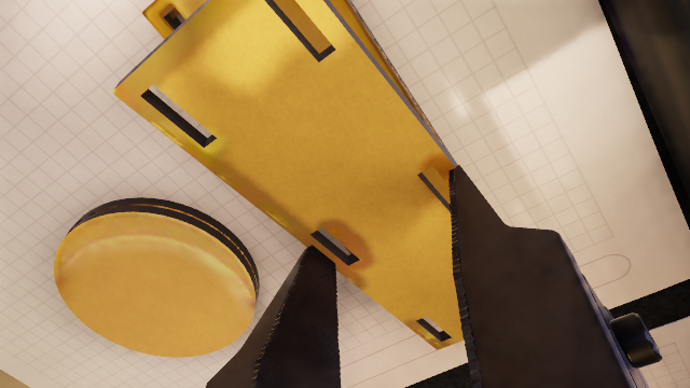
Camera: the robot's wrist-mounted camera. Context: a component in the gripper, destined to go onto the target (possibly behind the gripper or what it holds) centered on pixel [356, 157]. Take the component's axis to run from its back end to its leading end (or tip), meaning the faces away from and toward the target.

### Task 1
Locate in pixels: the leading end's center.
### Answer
(385, 210)

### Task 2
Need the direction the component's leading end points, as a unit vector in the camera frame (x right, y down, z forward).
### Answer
[-0.02, -0.67, 0.74]

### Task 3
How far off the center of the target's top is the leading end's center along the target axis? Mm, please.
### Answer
16.3 mm

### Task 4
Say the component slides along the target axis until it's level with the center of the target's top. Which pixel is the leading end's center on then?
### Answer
(381, 172)

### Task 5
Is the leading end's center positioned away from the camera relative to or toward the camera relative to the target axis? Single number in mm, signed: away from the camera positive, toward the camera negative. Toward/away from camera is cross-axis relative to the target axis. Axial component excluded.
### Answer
4.3

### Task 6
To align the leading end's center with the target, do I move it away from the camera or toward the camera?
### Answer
Toward

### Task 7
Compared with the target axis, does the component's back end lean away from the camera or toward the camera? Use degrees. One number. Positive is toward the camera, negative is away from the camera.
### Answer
-10

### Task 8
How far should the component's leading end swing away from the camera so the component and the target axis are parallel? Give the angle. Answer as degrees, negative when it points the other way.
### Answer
10

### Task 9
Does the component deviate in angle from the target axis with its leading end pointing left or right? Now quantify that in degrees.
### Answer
Left, 1°

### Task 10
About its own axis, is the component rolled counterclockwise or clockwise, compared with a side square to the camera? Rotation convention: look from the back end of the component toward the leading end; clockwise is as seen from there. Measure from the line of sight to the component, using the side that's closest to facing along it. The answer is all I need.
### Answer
Counterclockwise

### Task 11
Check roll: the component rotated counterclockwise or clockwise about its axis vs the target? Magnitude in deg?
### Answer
Counterclockwise, 3°

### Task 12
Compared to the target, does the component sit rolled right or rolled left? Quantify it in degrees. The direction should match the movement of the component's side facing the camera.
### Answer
Left, 3°

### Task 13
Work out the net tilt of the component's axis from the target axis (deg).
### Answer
10°
